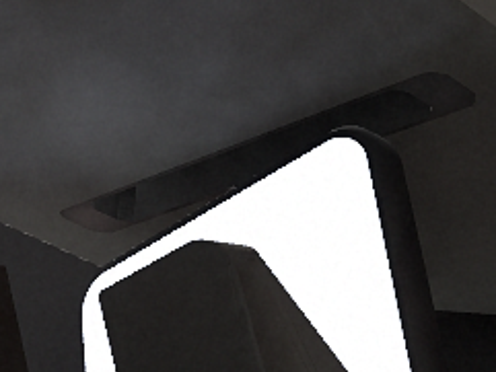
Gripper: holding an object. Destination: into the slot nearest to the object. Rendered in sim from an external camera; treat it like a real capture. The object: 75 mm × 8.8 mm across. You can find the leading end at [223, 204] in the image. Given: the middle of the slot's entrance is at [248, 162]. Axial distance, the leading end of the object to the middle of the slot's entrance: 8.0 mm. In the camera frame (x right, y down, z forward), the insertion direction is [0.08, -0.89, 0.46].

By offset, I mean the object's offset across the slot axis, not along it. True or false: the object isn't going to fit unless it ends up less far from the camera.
True
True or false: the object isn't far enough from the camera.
False
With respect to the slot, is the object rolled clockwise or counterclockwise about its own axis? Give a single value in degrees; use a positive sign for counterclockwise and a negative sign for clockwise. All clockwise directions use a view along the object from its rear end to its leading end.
0
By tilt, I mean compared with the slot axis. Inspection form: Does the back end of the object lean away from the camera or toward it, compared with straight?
The back end leans 6° toward the camera.
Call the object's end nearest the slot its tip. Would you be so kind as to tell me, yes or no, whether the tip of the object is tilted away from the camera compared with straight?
Yes
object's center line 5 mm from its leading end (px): [226, 227]
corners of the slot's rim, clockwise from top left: [85, 204], [399, 86], [440, 112], [126, 224]
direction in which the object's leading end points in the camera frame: [-0.09, -0.83, 0.55]
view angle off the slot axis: 63 degrees
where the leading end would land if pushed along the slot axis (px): [225, 165]
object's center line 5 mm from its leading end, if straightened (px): [221, 229]
